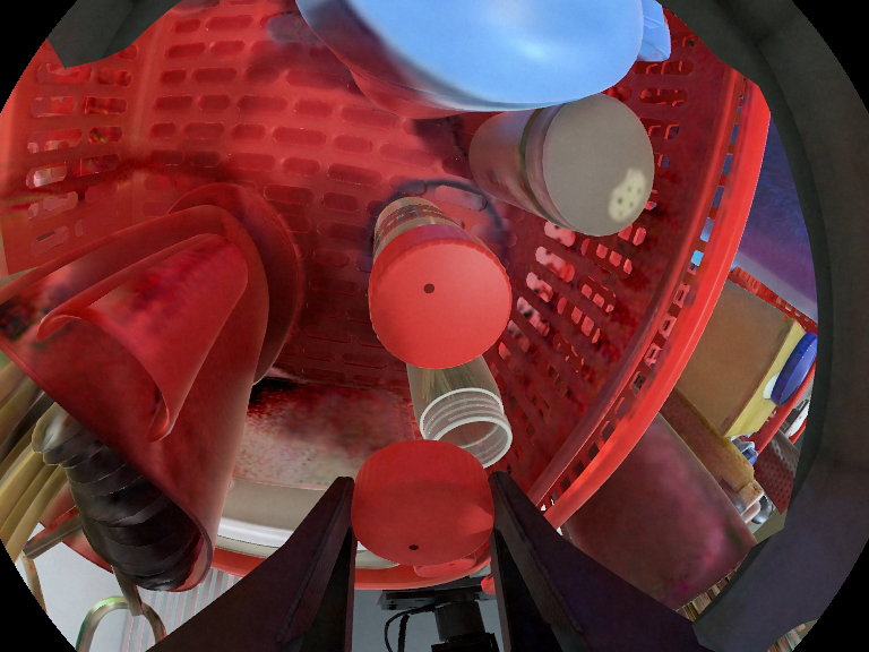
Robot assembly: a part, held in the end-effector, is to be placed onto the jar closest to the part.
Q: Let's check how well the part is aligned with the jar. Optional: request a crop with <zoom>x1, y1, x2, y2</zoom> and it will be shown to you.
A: <zoom>170, 262, 560, 652</zoom>
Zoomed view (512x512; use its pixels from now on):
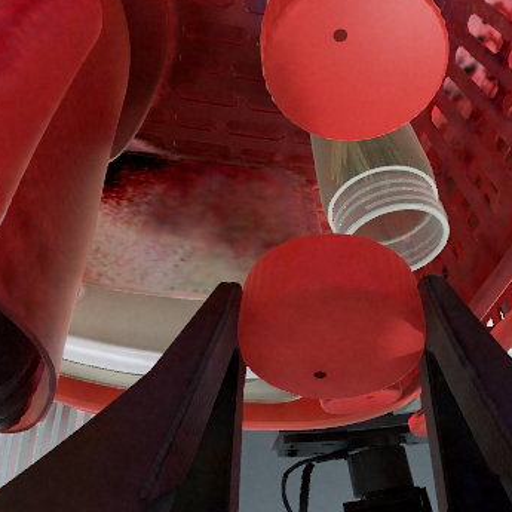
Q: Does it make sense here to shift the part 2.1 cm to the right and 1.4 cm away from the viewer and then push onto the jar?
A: No. Swing the part's rear end 4° to the right and 14° away from the viewer, pivoting on its leading end. Then make that move, and guide it straight on.
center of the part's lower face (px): (330, 301)
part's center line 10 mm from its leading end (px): (331, 331)
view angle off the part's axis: 45°
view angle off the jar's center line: 53°
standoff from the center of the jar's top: 2.3 cm
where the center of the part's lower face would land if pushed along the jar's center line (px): (319, 233)
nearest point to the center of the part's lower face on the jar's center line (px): (415, 308)
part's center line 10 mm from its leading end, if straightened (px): (336, 335)
